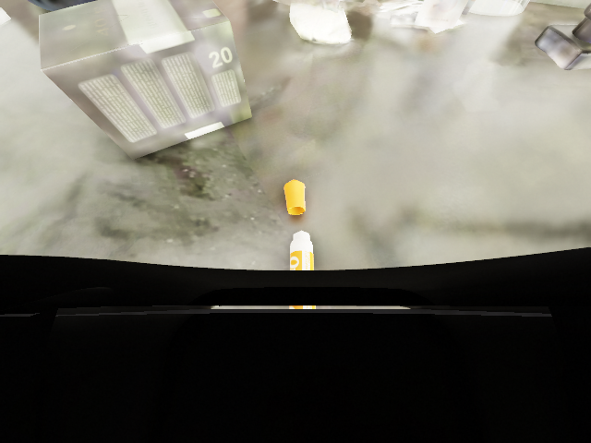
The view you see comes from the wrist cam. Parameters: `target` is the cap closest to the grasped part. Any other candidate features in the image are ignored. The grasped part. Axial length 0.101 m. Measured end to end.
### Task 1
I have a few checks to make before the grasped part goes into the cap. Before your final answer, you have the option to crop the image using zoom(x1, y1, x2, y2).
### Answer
zoom(250, 180, 370, 300)
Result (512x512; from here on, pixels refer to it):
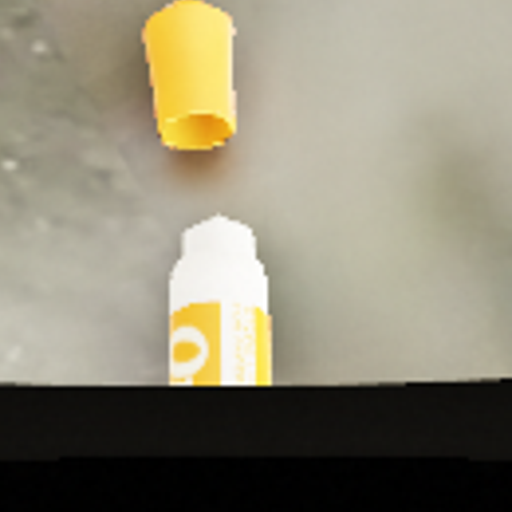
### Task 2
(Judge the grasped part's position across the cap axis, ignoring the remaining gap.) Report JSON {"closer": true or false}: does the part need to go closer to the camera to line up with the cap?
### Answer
{"closer": false}
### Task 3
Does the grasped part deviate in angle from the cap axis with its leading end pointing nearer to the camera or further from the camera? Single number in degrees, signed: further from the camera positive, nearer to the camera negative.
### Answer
+4.6
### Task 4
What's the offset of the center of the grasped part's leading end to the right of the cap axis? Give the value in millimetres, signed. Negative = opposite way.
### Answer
+2.6
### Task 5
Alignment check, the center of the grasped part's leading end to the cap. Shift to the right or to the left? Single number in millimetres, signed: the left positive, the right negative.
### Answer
+2.6
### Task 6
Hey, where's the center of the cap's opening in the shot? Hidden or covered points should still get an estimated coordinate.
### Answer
x=196, y=131
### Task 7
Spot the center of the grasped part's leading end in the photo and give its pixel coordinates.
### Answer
x=217, y=216
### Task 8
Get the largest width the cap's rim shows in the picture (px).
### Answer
69
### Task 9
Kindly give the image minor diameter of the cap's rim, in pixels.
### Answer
33
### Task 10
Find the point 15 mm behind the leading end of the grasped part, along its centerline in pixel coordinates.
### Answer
x=219, y=293
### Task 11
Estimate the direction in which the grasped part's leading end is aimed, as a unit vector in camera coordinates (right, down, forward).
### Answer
[0.00, -0.86, 0.50]
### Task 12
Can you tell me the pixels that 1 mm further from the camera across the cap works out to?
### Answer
2.5
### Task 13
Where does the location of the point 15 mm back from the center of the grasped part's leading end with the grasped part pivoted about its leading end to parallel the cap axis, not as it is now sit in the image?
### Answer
x=225, y=295
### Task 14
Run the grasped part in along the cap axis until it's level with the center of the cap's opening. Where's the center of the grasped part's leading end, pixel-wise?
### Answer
x=209, y=122
